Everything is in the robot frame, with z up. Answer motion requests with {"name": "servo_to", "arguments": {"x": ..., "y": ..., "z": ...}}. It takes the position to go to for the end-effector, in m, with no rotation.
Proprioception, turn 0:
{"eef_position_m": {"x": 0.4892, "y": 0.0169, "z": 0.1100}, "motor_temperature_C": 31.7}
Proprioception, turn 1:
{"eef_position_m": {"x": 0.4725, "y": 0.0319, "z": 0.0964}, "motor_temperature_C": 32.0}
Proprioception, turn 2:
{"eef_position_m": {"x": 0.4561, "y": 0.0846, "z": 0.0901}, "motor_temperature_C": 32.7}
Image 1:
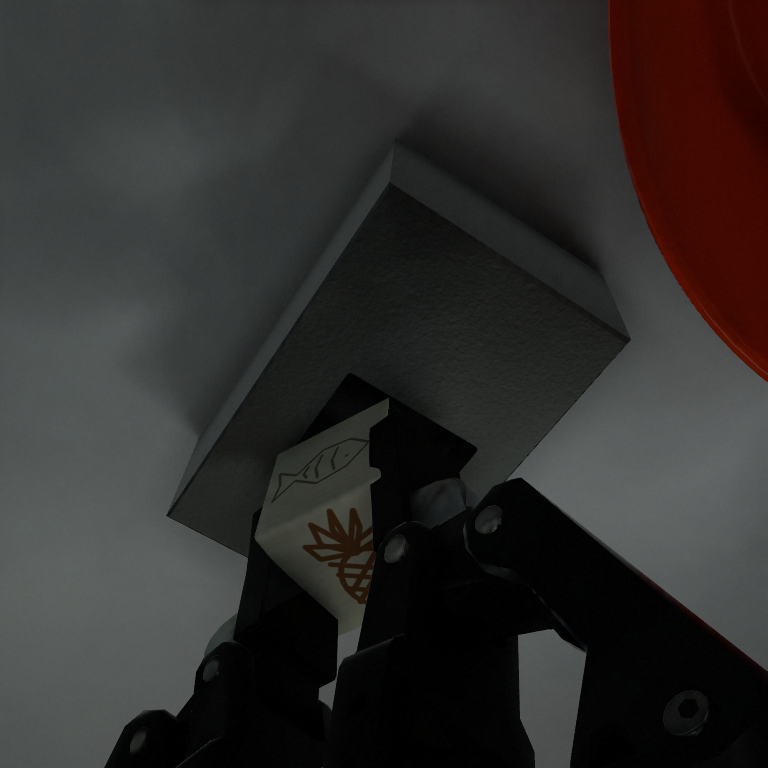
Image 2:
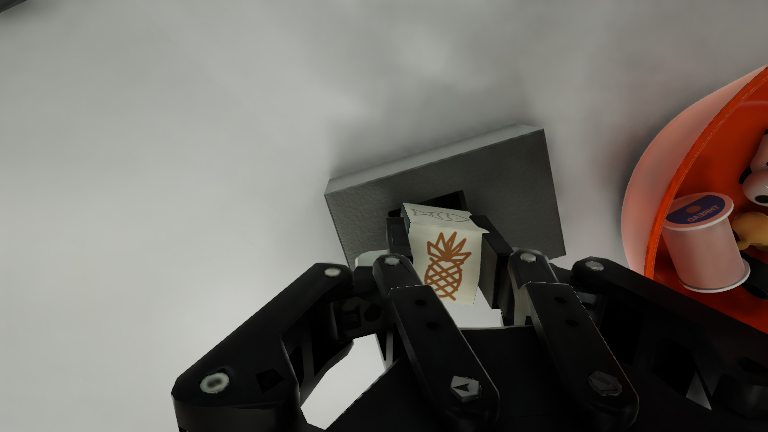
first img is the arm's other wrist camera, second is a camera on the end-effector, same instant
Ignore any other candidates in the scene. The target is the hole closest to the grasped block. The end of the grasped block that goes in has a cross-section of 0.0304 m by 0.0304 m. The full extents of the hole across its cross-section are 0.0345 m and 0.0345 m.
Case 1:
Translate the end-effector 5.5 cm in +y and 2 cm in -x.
{"name": "servo_to", "arguments": {"x": 0.4361, "y": 0.1396, "z": 0.0901}}
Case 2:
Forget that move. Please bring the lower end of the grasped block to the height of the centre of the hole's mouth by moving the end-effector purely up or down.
{"name": "servo_to", "arguments": {"x": 0.4561, "y": 0.0846, "z": 0.0890}}
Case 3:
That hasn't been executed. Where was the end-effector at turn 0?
{"x": 0.4892, "y": 0.0169, "z": 0.1100}
